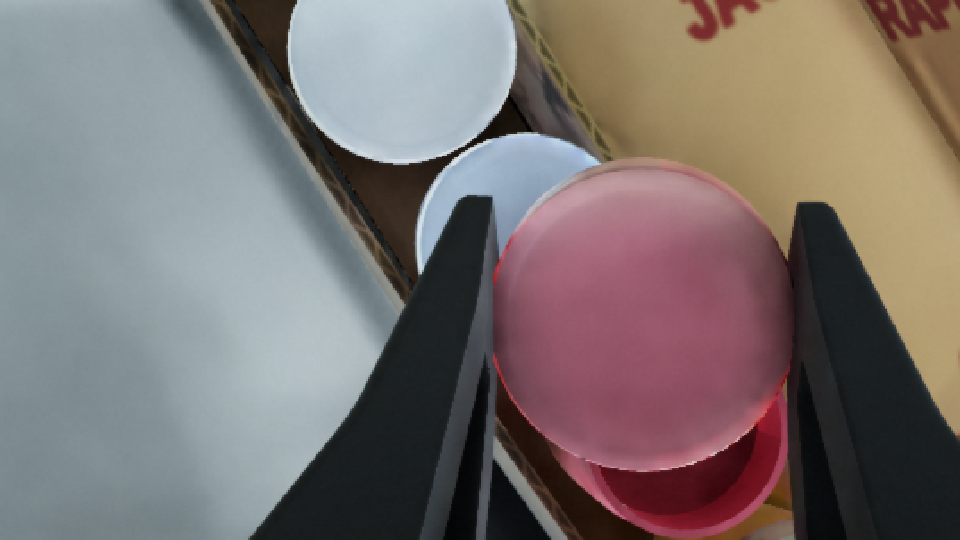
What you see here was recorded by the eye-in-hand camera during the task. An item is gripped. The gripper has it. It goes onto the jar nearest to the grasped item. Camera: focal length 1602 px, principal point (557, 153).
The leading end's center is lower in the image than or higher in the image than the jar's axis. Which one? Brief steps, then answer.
Leading end at (642, 304), jar at (688, 432)
Gap along the axis ≈ 23.4 mm
Pushed straight on, it lands at (595, 293)
Its miss has a component of 140.8 px up in the image
Scale that way ≈ 8.53 px/mm
Offset = 140.8 / 8.53 = 16.5 mm
Answer: higher
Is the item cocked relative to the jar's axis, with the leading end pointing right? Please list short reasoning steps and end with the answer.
Leading end at (642, 304)
10 mm back along its center line: (642, 323)
If it were straight, that would be at (666, 310)
The difference has a component of 22.9 px left
At about 10.05 px/mm, that's 22.9 / 10.05 = 2.3 mm
Its tail end leans asin(2.3 / 10) = 13° that way, so its leading end points right
Answer: yes
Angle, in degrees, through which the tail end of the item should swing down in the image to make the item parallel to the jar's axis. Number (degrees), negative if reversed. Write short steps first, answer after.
Leading end at (642, 304)
10 mm back along its center line: (642, 323)
If it were straight, that would be at (666, 310)
The difference has a component of 13.3 px down in the image
At about 10.38 px/mm, that's 13.3 / 10.38 = 1.3 mm
Its tail end leans asin(1.3 / 10) = 7° that way, so its leading end points up in the image
Answer: -7
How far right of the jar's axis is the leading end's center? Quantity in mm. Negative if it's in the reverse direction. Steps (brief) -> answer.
Leading end at (642, 304), jar at (688, 432)
Gap along the axis ≈ 23.4 mm
Pushed straight on, it lands at (595, 293)
Its miss has a component of 93.6 px left
Scale that way ≈ 8.27 px/mm
Offset = 93.6 / 8.27 = 11.3 mm
Answer: -11.3
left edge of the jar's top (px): (584, 434)
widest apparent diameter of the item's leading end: 296 px
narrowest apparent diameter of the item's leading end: 289 px
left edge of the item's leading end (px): (494, 299)
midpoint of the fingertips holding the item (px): (643, 232)
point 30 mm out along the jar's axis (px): (768, 472)
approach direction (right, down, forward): [-0.18, 0.04, 0.98]
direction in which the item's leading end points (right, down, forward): [0.05, -0.09, 0.99]
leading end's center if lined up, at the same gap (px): (748, 462)
